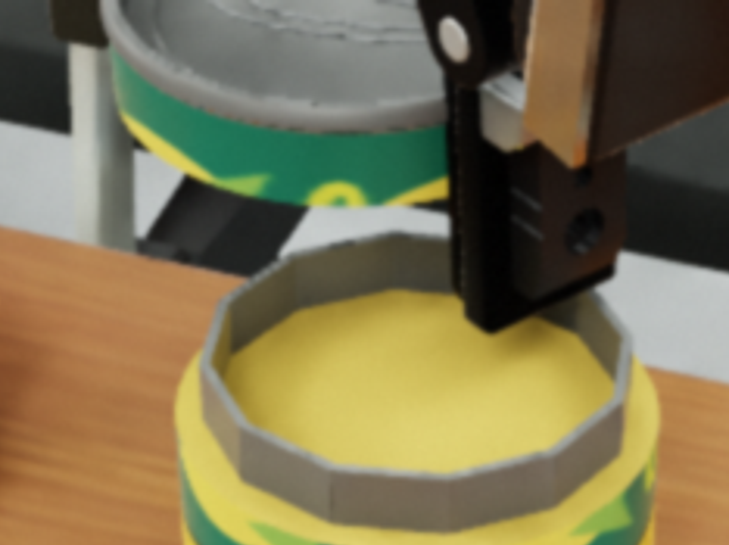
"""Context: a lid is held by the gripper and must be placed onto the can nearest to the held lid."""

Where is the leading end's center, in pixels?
(355, 76)
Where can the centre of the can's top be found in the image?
(418, 349)
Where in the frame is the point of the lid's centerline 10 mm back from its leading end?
(352, 8)
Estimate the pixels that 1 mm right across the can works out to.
7.8
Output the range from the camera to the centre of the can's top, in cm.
46.0 cm
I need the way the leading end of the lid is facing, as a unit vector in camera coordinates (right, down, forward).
[-0.04, 0.72, 0.69]
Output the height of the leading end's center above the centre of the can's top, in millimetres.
19 mm
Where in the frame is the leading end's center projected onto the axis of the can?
(417, 220)
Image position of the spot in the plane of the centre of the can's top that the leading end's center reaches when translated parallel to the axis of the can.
(358, 203)
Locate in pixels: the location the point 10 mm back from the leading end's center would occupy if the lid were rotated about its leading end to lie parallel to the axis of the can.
(354, 8)
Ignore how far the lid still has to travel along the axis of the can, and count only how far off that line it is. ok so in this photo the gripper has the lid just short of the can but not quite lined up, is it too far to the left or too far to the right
too far to the left
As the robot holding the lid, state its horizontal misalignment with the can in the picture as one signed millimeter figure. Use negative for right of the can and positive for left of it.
+8 mm
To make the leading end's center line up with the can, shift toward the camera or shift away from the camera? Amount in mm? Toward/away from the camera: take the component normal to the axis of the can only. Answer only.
Toward, 34 mm
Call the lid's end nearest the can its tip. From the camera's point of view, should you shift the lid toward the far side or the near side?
The near side
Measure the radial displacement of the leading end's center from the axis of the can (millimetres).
35 mm
